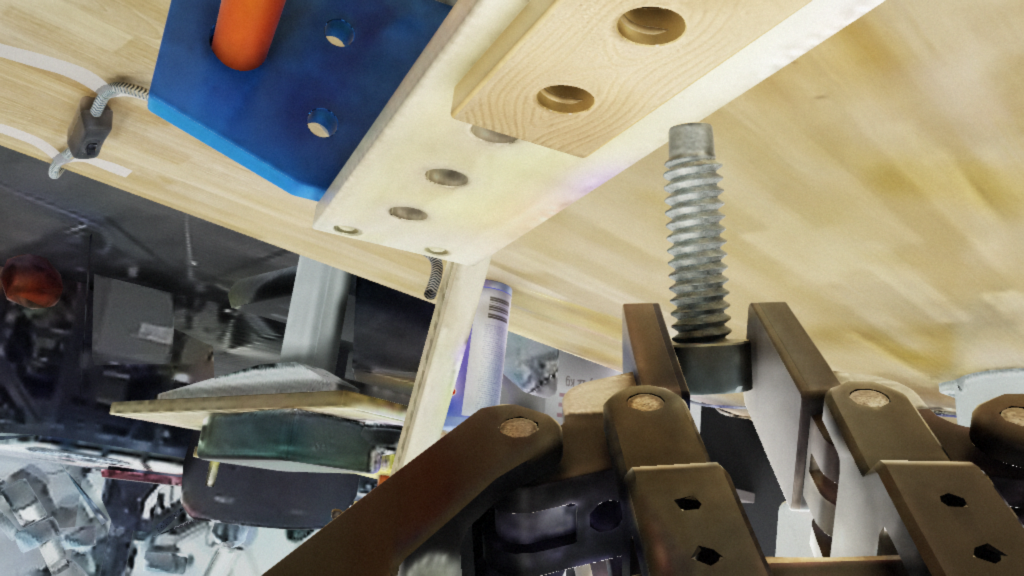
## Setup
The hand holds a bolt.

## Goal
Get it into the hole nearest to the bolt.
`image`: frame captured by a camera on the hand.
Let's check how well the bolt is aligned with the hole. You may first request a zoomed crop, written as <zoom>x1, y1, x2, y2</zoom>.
<zoom>480, 0, 980, 500</zoom>
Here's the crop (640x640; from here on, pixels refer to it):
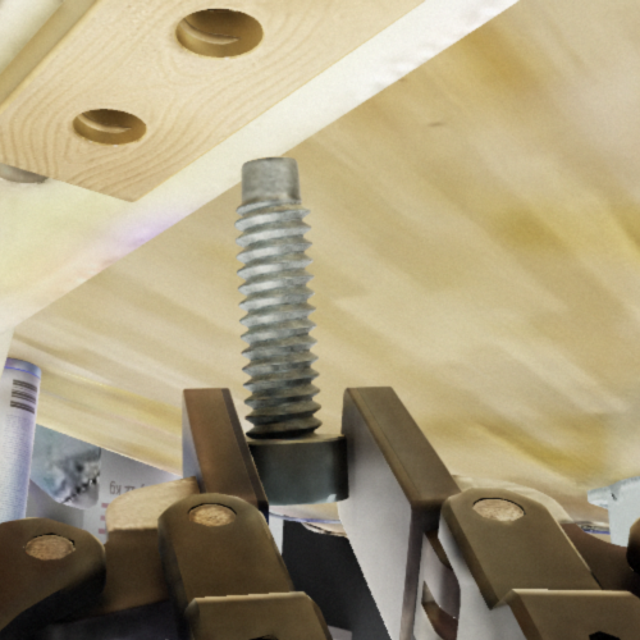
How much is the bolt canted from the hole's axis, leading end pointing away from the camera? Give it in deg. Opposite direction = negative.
-16
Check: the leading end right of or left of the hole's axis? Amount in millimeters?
8.8 mm right
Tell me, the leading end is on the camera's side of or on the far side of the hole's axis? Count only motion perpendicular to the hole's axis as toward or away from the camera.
Far side
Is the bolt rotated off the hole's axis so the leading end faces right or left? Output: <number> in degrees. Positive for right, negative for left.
-7
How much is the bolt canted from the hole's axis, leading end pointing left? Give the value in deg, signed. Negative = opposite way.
7
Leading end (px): (269, 161)
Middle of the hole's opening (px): (219, 35)
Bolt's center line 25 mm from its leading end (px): (278, 326)
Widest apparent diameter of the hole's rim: 88 px
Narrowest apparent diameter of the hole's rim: 49 px
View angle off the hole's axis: 57°
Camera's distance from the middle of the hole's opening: 18.6 cm
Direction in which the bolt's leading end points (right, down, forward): [-0.05, -1.00, 0.02]
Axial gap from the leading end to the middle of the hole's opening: 20.8 mm
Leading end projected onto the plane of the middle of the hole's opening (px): (275, 40)
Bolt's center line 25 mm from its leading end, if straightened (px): (260, 317)
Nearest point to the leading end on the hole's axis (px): (210, 155)
